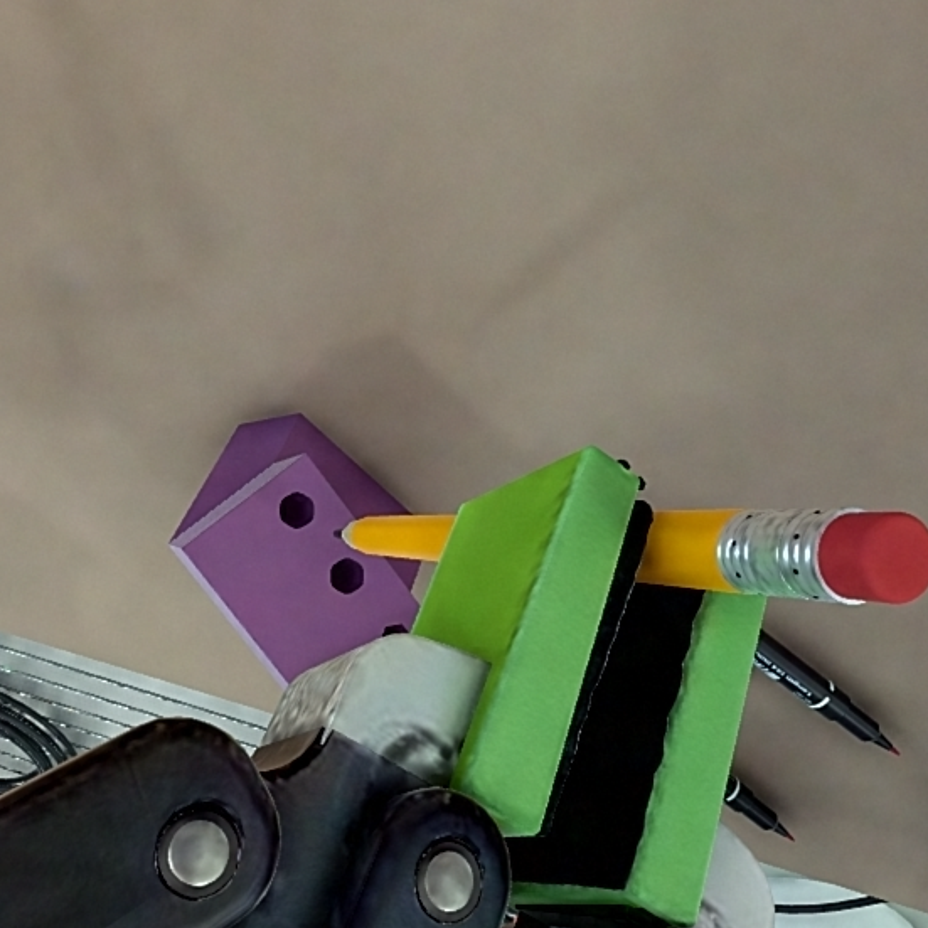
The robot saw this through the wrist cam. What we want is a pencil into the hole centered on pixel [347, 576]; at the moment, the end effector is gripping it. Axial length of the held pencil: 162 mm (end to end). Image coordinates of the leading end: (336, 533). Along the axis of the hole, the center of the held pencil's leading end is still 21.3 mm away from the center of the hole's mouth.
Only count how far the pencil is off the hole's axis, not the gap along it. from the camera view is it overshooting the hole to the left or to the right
to the left
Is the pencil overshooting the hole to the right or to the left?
left
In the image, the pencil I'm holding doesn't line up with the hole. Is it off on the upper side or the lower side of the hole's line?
upper
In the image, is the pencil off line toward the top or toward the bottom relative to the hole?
Toward the top
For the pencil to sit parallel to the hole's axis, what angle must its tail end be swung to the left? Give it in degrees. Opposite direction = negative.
1
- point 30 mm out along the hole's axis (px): (379, 583)
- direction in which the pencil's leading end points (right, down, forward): [-0.30, 0.02, 0.95]
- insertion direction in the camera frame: [-0.28, 0.02, 0.96]
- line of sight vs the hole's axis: 14°
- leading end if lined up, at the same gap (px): (369, 580)
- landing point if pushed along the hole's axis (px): (316, 532)
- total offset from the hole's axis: 13.2 mm
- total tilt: 1°
